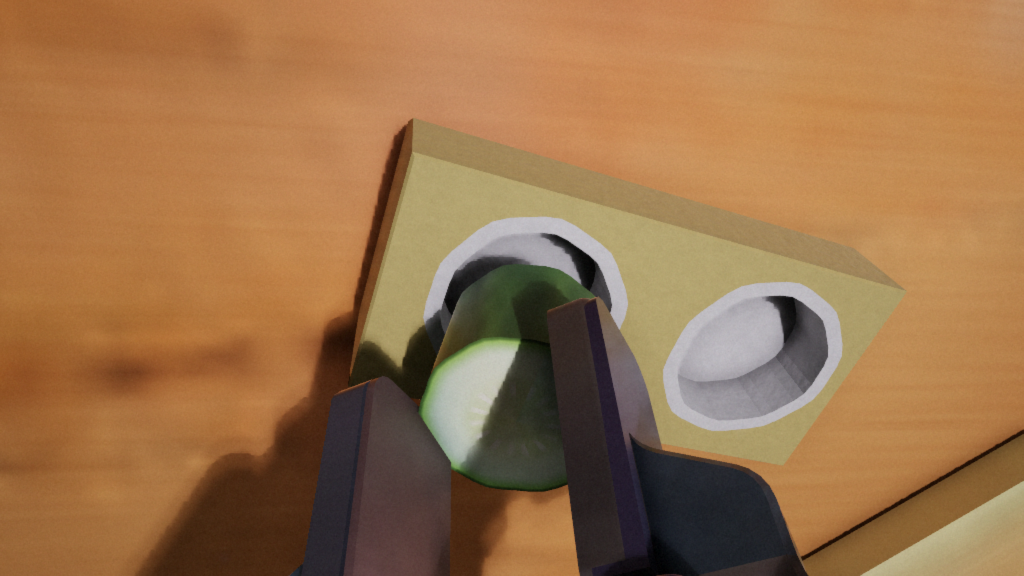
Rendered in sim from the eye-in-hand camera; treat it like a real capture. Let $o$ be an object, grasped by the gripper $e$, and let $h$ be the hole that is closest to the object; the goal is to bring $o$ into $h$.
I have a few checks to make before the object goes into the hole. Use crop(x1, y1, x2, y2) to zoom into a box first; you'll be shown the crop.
crop(390, 180, 740, 530)
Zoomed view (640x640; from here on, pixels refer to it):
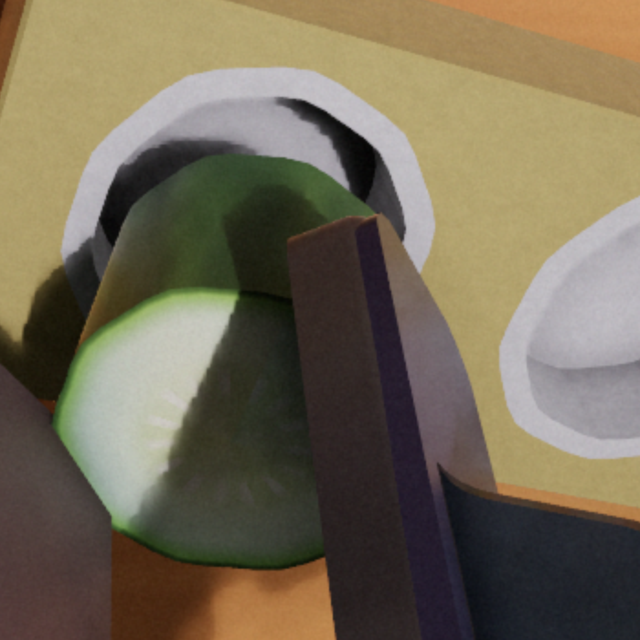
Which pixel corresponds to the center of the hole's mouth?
[249, 239]
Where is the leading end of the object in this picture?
[255, 290]
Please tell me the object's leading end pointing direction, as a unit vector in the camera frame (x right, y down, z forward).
[0.12, -0.49, 0.87]
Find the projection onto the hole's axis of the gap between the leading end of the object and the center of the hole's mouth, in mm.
6 mm
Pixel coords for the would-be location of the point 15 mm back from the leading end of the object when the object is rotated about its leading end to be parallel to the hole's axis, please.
[278, 386]
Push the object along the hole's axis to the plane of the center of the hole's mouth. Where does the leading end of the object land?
[247, 260]
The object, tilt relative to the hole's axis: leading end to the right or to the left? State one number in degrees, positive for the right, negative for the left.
+13
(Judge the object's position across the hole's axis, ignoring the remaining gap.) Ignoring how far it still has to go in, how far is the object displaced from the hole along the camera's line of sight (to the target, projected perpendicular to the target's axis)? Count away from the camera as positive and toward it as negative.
+2 mm
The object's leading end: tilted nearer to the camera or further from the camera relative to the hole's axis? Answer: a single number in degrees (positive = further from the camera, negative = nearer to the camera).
+4
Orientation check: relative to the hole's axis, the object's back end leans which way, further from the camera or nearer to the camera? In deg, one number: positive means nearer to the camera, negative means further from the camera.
+4
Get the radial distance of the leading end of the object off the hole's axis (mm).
3 mm
